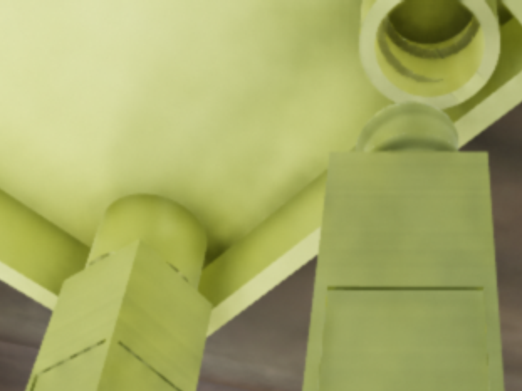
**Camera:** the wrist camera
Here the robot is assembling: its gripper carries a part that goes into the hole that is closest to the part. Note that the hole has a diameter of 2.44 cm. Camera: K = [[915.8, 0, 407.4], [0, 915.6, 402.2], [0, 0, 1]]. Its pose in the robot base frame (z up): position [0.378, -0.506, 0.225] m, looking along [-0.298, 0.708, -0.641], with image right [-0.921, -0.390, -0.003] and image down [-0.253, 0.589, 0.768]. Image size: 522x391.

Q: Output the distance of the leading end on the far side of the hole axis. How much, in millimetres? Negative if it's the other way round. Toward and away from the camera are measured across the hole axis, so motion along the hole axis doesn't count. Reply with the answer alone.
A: 9.1
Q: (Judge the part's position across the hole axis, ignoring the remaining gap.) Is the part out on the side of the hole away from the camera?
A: Yes
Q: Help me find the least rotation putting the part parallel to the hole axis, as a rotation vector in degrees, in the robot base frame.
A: [0, 0, 0]
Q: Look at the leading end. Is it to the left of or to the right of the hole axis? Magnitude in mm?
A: left, 4.3 mm
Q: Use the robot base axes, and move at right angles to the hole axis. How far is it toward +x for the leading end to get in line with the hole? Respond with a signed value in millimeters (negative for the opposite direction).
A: -0.2
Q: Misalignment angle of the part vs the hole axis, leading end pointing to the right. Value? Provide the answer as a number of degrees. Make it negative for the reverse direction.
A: 1
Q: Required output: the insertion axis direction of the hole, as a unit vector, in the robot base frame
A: [0.00, 0.00, -1.00]
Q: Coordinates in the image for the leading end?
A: (411, 140)
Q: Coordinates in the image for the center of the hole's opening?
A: (429, 47)
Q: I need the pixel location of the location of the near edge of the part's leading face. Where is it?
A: (410, 97)
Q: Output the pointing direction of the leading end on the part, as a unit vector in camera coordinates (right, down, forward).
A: [0.01, -0.77, 0.64]
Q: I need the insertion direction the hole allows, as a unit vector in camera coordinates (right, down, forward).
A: [0.00, -0.77, 0.64]
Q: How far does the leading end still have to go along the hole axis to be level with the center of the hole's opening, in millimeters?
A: 22.3 mm
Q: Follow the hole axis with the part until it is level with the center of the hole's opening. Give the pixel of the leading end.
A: (411, 84)
